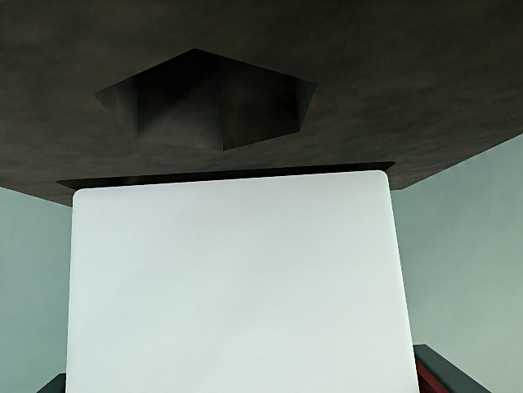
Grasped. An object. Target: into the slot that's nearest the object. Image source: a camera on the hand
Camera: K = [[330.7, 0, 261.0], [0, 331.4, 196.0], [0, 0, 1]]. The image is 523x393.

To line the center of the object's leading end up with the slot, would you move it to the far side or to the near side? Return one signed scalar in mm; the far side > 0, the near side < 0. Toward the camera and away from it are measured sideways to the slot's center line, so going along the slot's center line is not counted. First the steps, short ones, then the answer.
Leading end at [235, 189], slot at [232, 185]
Gap along the axis ≈ 0.5 mm
Pushed straight in, it lands at [235, 187]
Its miss has a component of 2.7 px to the far side
Scale that way ≈ 0.91 px/mm
Offset = 2.7 / 0.91 = 3.0 mm
=> -3.0
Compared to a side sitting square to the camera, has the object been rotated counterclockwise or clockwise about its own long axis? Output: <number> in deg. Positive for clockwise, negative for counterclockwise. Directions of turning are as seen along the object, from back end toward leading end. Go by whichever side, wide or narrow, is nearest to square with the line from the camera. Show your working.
Across its leading end, its midline runs from [97, 198] to [369, 181]
Square to the camera, that would run from [94, 197] to [367, 182]
So it's rolled about 2° counterclockwise
=> -2
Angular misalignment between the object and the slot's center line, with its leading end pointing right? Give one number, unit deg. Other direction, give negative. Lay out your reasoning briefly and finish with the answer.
Leading end at [235, 189]
30 mm back along its center line: [242, 319]
If it were straight, that would be at [242, 319]
The difference has a component of 0.7 px right
At about 4.43 px/mm, that's 0.7 / 4.43 = 0.2 mm
Its back end leans asin(0.2 / 30) = 0° that way
=> 0
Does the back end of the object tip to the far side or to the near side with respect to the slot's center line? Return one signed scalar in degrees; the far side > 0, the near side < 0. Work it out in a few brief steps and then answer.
Leading end at [235, 189]
30 mm back along its center line: [242, 319]
If it were straight, that would be at [242, 319]
The difference has a component of 0.2 px to the near side
At about 0.78 px/mm, that's 0.2 / 0.78 = 0.3 mm
Its back end leans asin(0.3 / 30) = 1° that way, so its leading end points to the far side
=> -1
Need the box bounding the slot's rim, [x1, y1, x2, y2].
[51, 160, 399, 203]
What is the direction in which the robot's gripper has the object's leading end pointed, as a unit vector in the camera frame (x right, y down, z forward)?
[-0.07, -0.98, 0.19]
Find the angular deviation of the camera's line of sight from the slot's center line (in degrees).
77
